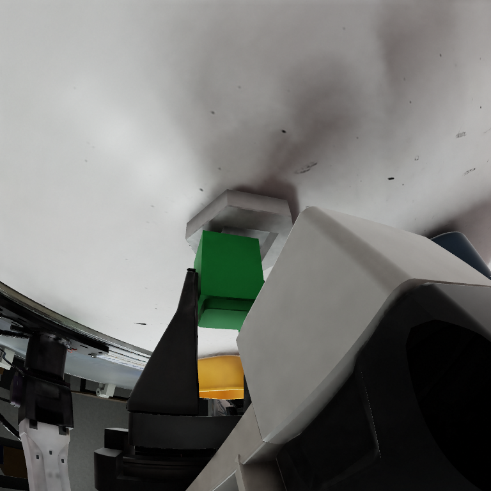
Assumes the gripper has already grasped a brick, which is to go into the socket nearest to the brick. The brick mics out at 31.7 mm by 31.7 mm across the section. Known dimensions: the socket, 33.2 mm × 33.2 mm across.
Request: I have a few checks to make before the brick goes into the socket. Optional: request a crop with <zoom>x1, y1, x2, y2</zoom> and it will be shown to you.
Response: <zoom>130, 140, 330, 340</zoom>
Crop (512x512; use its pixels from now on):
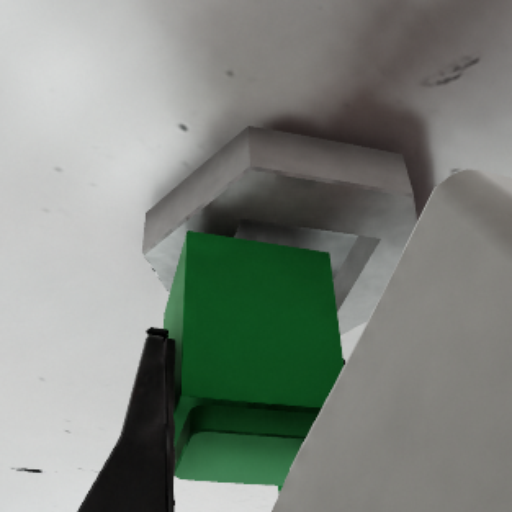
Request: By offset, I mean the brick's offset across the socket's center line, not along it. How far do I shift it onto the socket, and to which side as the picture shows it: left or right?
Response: 12.0 mm to the right
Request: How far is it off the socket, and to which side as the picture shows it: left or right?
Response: 12.0 mm to the left
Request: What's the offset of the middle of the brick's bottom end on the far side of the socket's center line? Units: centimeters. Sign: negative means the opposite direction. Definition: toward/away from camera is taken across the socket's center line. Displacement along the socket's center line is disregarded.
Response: -0.44
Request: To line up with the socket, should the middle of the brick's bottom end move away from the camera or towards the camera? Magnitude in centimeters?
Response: 0.44 cm away
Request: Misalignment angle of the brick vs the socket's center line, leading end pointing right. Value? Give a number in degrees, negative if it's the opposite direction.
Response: 0
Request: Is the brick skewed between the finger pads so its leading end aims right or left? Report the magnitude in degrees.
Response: 0°
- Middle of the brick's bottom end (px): [242, 284]
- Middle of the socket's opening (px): [292, 273]
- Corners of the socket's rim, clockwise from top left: [240, 218], [381, 238], [333, 318], [211, 305]
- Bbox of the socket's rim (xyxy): [211, 218, 381, 318]
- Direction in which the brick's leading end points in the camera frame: [-0.07, -0.79, 0.61]
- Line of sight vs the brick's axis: 53°
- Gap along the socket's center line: 0.57 cm
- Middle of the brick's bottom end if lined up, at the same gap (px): [294, 292]
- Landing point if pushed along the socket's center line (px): [241, 265]
